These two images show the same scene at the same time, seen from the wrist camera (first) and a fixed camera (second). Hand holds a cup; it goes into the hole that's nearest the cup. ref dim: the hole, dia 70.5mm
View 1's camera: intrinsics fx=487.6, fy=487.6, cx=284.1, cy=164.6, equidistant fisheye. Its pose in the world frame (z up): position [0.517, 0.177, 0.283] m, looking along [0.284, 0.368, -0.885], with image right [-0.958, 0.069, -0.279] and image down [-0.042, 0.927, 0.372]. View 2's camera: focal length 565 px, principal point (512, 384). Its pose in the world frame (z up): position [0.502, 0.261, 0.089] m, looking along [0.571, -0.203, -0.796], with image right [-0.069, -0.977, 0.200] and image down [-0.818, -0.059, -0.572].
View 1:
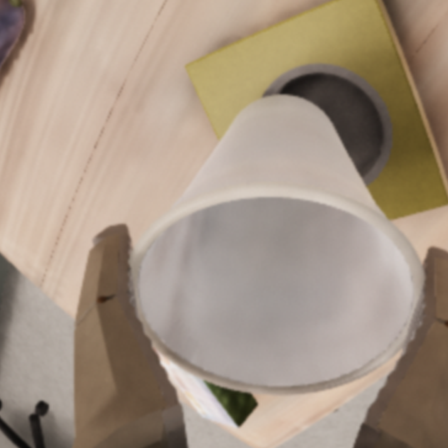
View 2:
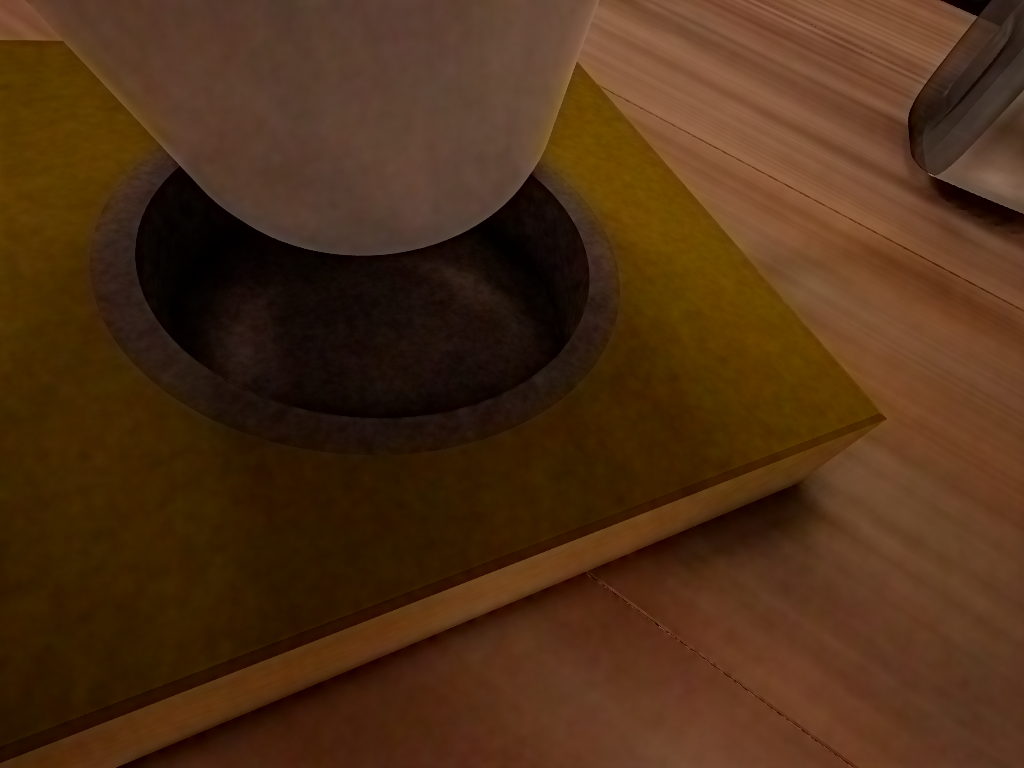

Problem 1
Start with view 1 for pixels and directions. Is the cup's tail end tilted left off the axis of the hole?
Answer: no
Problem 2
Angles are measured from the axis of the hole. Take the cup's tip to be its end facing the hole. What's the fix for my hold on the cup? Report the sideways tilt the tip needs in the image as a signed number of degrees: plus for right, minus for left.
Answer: 15°
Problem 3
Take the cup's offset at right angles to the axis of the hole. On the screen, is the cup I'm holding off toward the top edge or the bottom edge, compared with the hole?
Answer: bottom
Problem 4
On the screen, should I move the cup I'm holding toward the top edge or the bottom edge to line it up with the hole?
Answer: top
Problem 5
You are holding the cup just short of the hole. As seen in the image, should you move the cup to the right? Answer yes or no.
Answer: Yes
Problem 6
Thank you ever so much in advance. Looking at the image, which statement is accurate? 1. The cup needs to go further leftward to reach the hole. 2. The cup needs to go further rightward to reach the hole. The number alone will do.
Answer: 2
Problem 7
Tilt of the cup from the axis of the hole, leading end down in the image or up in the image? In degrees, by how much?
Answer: up, 7 degrees
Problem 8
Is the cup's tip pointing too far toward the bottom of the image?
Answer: No
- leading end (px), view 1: (282, 144)
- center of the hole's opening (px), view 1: (322, 133)
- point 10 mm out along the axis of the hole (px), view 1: (318, 139)
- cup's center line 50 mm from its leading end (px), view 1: (280, 192)
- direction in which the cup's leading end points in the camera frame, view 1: [0.01, -0.50, 0.86]
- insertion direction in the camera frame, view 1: [0.28, -0.37, 0.89]
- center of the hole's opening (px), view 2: (383, 235)
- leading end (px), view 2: (371, 104)
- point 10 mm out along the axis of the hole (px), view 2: (384, 183)
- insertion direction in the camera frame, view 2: [-0.20, 0.57, 0.80]
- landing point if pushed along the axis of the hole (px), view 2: (370, 157)
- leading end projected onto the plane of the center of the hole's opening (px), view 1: (287, 138)
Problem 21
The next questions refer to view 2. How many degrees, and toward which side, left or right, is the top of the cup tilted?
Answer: 9 degrees, left
